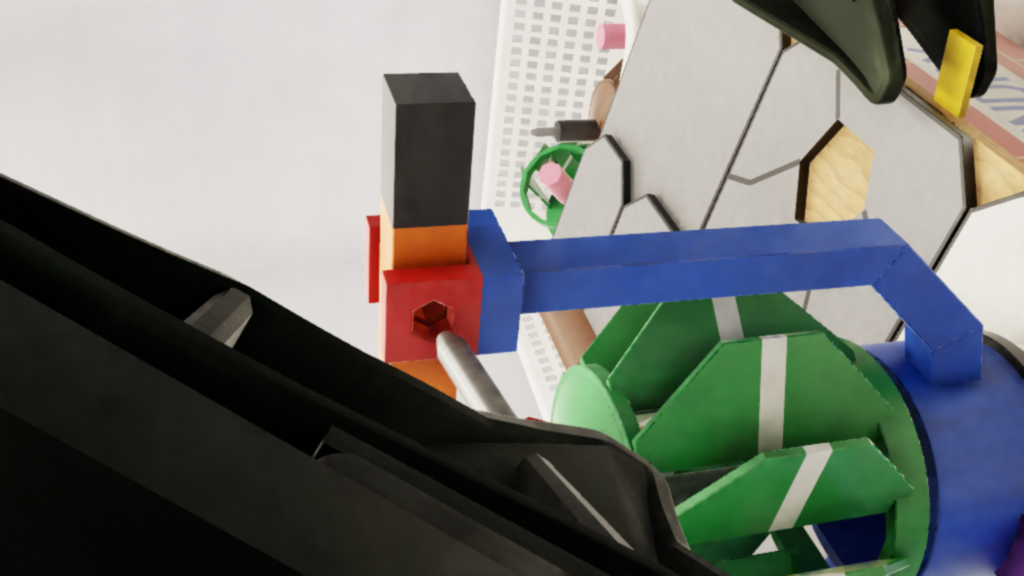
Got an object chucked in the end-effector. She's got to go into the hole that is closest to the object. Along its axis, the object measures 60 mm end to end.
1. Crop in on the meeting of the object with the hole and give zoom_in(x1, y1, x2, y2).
zoom_in(370, 280, 510, 420)
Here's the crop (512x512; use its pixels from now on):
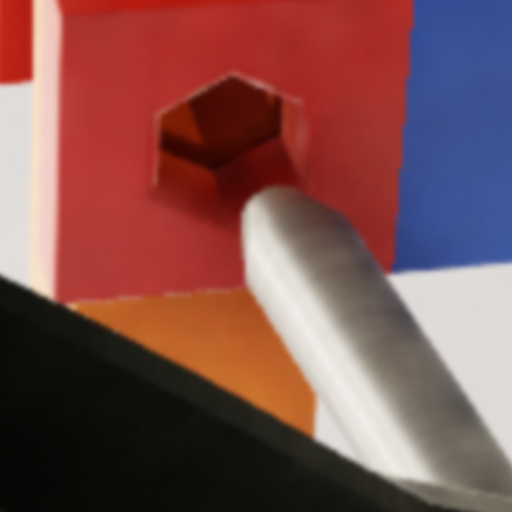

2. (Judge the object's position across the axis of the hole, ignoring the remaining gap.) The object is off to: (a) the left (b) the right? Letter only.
b

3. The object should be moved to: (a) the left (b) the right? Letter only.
a

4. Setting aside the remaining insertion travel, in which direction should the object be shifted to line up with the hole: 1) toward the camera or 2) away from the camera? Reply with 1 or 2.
1

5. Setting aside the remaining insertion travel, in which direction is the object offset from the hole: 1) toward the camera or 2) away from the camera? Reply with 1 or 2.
2

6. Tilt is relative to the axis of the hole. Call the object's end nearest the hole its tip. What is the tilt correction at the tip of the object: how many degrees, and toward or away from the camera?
5° away from the camera

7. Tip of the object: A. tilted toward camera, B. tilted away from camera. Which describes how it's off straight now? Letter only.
A
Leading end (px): x=270, y=209
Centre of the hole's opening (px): x=230, y=152
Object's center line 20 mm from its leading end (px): x=431, y=458
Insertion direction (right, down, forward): [-0.26, -0.54, 0.80]
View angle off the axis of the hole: 37°
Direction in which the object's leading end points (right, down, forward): [-0.42, -0.55, 0.72]
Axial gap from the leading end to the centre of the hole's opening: 2.9 mm
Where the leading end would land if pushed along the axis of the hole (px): x=259, y=176
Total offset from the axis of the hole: 2.3 mm
